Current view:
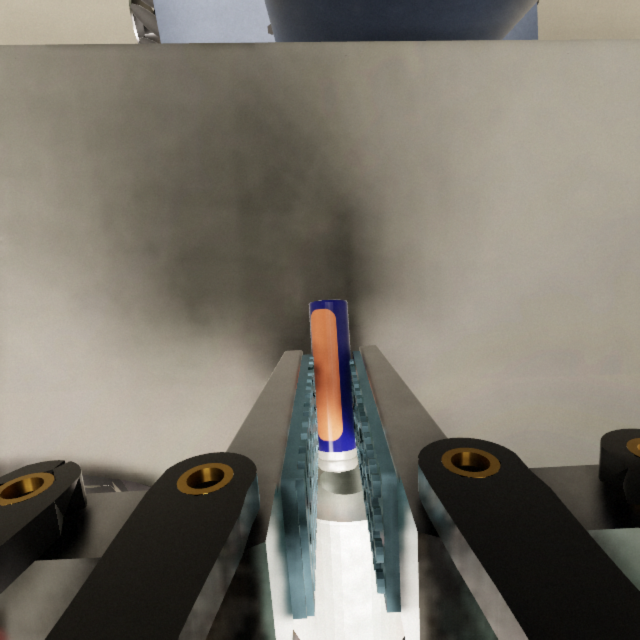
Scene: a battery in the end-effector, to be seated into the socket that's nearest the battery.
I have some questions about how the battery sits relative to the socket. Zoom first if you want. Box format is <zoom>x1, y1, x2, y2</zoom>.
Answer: <zoom>220, 320, 440, 540</zoom>
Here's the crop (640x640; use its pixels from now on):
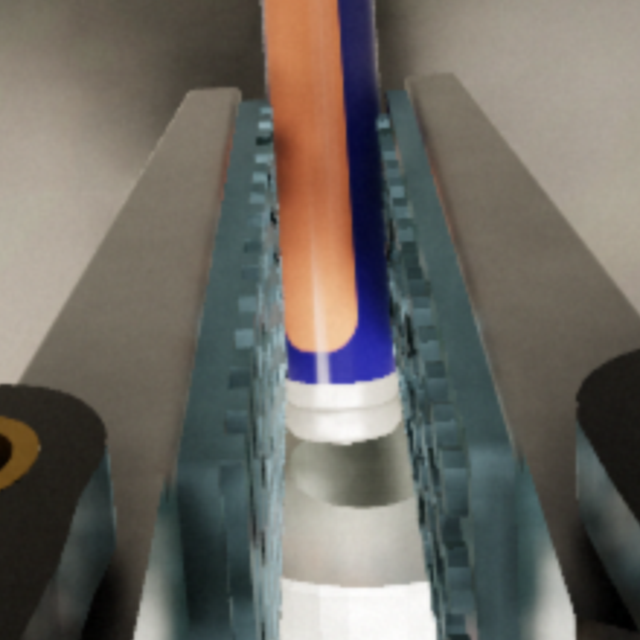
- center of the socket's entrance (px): x=363, y=462
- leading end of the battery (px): x=344, y=438
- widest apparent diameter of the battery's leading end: 113 px
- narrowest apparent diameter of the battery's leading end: 33 px
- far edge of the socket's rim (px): x=360, y=422
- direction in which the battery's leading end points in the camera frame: [0.06, 1.00, -0.06]
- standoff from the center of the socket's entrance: 2.9 mm
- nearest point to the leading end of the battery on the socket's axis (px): x=361, y=433
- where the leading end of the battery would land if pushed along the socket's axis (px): x=346, y=467
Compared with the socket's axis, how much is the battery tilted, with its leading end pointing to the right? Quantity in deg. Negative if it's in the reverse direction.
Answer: 1
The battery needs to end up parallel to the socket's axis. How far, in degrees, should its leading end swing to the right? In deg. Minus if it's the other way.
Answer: -1
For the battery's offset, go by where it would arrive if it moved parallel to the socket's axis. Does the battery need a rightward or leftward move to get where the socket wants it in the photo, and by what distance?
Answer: Rightward, 1.6 mm
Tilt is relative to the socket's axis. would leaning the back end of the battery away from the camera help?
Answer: no
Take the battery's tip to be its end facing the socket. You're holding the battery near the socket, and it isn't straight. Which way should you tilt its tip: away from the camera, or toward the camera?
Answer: away
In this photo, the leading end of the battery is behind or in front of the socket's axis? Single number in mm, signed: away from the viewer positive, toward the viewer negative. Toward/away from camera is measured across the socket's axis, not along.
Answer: -0.6
